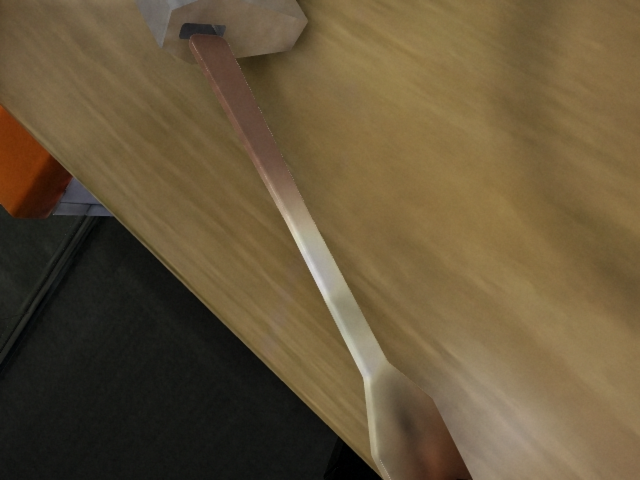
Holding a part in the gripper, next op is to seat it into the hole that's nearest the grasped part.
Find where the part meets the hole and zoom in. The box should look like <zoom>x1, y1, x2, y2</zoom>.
<zoom>130, 0, 300, 170</zoom>
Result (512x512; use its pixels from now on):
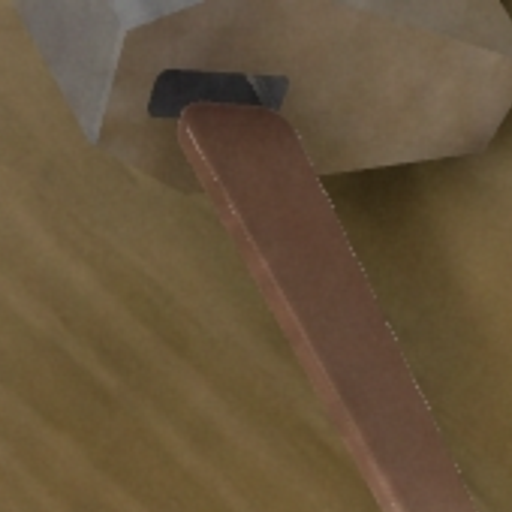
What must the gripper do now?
Tilt the part's rear end 2° right, pivoting on its leading end. Move the part 2 mm away from the camera. Then slide it straight in.
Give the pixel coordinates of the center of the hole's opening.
[220, 96]
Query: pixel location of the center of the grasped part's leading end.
[226, 112]
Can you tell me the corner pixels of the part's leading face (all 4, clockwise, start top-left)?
[176, 95], [281, 103], [271, 127], [168, 121]
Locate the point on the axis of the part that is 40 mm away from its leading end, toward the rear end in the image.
[410, 470]
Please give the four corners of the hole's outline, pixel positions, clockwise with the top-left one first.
[158, 68], [293, 76], [274, 121], [144, 117]
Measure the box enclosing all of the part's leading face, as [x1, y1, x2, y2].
[168, 95, 281, 127]
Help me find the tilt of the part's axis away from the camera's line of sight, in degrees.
51°
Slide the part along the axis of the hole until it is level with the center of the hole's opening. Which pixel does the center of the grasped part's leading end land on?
[212, 87]
